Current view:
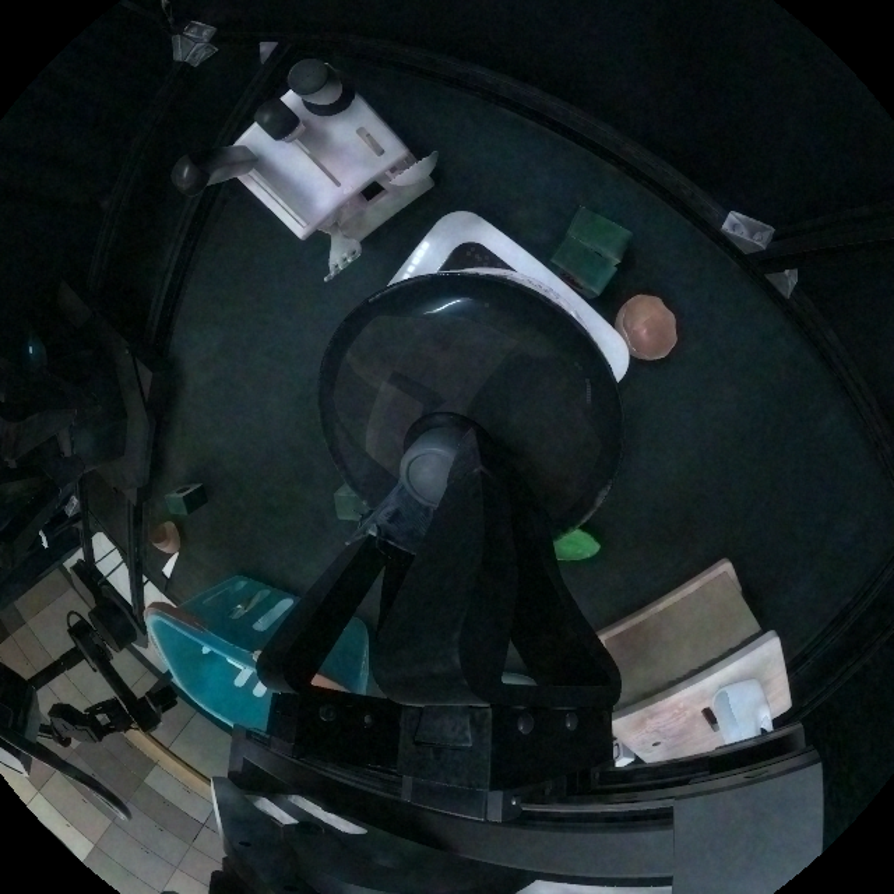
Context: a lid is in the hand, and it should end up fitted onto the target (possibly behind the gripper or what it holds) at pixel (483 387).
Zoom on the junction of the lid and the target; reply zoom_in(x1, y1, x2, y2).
zoom_in(180, 190, 680, 690)
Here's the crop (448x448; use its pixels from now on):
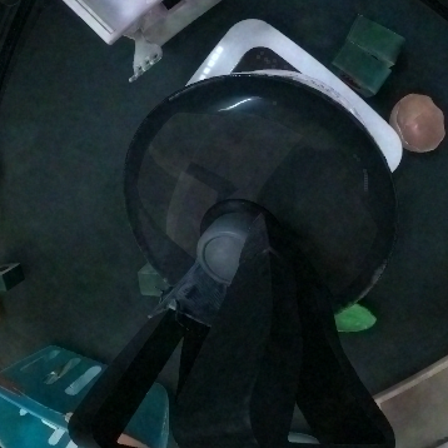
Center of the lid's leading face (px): [252, 217]
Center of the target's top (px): [271, 177]
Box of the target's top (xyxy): [170, 69, 377, 274]
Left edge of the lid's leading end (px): [131, 205]
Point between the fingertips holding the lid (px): [235, 240]
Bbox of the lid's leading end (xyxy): [129, 72, 398, 318]
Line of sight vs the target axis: 11 deg
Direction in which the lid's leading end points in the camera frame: [0.29, -0.52, 0.80]
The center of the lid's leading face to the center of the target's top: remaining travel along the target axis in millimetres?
Can't tell exactly when looking along the axis: probably 41 to 60 mm. A side view would settle it.
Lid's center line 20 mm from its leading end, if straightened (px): [243, 233]
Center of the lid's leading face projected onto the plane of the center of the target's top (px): [265, 193]
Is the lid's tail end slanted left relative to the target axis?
Yes
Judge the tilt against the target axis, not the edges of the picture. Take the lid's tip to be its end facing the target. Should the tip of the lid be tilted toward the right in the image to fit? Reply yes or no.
no
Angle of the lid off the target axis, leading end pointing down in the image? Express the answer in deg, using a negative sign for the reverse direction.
-14
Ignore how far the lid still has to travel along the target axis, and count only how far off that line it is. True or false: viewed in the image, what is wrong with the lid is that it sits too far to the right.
False
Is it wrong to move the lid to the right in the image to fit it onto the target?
No
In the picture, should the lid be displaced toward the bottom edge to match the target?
No
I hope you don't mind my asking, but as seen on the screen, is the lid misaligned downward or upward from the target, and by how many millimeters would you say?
Downward, 8.8 mm
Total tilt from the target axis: 15 deg
